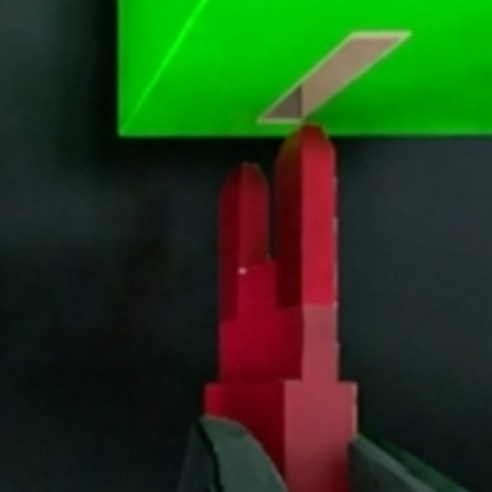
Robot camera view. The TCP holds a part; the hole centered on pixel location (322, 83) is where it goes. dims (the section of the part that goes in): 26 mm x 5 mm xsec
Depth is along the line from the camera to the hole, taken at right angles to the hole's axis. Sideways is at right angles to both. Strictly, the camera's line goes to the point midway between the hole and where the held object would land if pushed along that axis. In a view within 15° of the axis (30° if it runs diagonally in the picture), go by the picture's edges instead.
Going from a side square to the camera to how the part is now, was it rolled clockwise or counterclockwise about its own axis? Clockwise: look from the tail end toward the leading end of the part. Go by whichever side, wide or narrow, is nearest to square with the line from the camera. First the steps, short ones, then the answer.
Across its leading end, its midline runs from (260, 149) to (282, 150)
Square to the camera, that would run from (258, 150) to (283, 148)
So it's rolled about 27° clockwise
=> Clockwise

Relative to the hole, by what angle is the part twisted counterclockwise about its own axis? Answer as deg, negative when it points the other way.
-6

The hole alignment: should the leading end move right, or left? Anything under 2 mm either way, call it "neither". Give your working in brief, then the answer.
Leading end at (271, 149), hole at (322, 83)
Gap along the axis ≈ 3.1 mm
Pushed straight in, it lands at (270, 129)
Its miss has a component of 52.6 px left
Scale that way ≈ 7.82 px/mm
Offset = 52.6 / 7.82 = 6.7 mm
=> Right

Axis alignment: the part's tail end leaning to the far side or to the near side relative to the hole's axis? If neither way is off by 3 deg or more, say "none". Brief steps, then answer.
If it were straight, the part would be seen about 74° from end-on
It's seen about 73° from end-on
Its tail end leans 74 - 73 = 1° to the near side, so its leading end points to the far side
=> none

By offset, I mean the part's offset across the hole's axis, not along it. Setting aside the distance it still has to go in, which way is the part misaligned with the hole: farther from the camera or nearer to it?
Farther

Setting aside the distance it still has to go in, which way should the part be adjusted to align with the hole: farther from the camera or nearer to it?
Nearer

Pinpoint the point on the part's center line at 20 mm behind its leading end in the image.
(272, 278)

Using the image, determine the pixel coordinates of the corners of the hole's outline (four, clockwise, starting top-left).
(261, 118), (350, 38), (403, 37), (301, 118)

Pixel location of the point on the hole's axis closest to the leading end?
(323, 106)

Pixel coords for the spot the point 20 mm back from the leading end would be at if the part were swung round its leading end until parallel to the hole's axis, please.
(273, 278)
